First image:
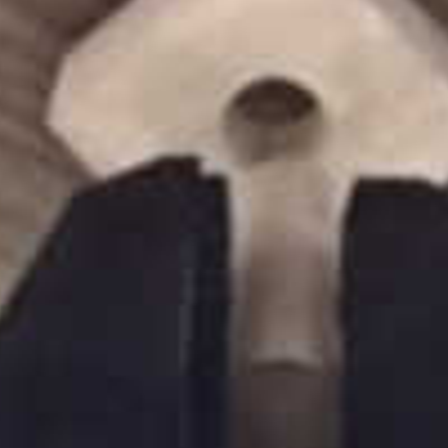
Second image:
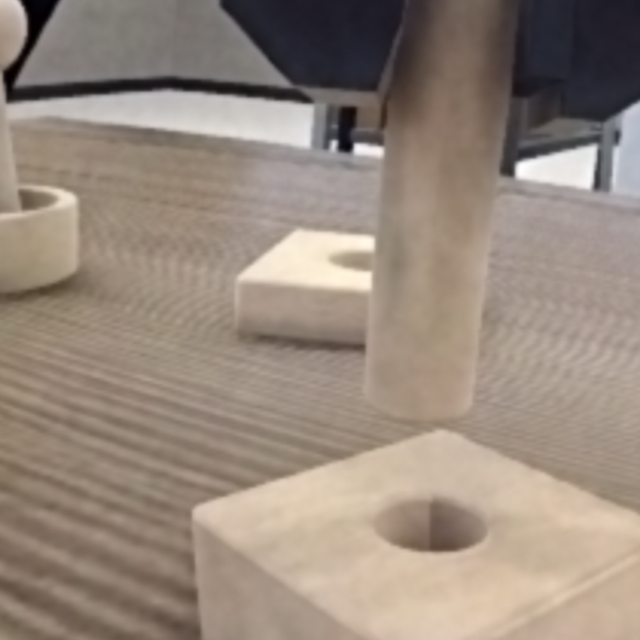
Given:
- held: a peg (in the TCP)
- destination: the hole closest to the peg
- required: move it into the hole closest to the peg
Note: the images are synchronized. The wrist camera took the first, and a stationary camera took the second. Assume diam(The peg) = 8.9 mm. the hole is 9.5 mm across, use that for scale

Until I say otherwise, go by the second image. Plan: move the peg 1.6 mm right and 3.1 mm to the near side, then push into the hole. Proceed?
Not yet. Swing the peg's back end 5° to the far side, pivoting on its leading end. Then make that move, and guide it straight in.
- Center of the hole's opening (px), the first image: [274, 131]
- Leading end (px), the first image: [290, 203]
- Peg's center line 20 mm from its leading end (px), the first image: [287, 284]
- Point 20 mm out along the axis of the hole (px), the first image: [273, 220]
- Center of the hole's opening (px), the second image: [430, 519]
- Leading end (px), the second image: [417, 403]
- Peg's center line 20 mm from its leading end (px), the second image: [441, 163]
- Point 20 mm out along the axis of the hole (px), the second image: [446, 284]
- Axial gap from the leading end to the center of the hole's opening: 9.1 mm
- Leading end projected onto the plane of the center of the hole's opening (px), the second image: [412, 501]
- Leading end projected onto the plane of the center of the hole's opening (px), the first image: [290, 164]

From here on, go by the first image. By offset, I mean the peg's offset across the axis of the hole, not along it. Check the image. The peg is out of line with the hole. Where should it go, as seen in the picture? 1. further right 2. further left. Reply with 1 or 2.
2

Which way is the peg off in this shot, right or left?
It's off to the right.
